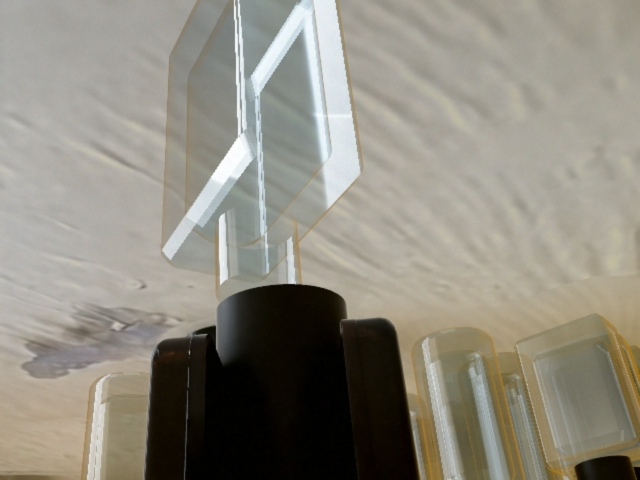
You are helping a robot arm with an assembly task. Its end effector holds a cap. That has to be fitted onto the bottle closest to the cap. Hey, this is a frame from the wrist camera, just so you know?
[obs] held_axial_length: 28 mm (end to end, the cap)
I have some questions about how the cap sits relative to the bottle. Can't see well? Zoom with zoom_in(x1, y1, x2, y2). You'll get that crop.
zoom_in(160, 200, 440, 480)
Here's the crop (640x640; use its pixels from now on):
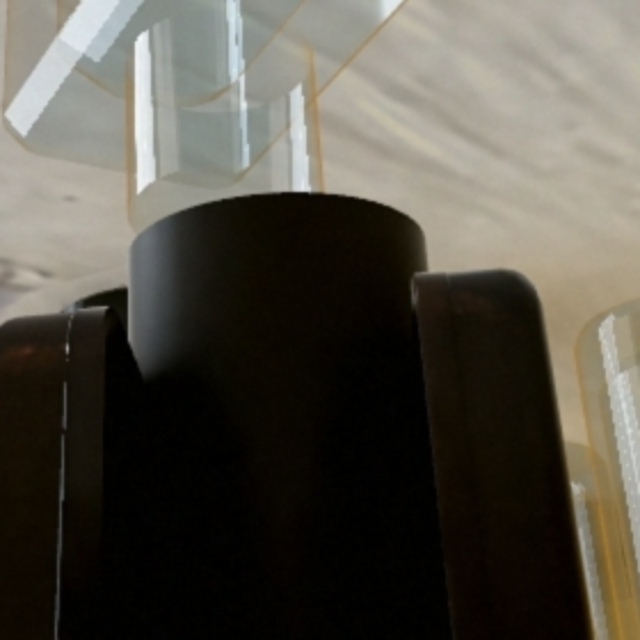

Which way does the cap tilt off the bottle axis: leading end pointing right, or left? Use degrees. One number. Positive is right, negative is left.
0

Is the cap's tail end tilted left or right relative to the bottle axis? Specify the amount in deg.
0°

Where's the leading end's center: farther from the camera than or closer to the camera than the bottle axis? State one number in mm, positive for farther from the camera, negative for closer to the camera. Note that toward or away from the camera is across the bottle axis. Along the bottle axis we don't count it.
3.4

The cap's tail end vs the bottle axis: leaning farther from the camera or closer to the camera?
Farther

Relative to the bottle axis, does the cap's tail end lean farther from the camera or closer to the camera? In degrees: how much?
5° farther

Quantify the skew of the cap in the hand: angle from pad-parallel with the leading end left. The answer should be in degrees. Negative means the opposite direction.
0

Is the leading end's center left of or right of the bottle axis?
Right

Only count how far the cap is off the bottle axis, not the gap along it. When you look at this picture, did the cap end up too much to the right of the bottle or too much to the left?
right
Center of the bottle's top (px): [226, 213]
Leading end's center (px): [277, 253]
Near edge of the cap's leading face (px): [276, 192]
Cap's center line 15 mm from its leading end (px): [289, 485]
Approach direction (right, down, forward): [-0.08, -0.84, 0.54]
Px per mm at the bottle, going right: 15.9
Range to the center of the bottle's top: 10.3 cm
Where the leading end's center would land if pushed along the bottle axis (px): [276, 235]
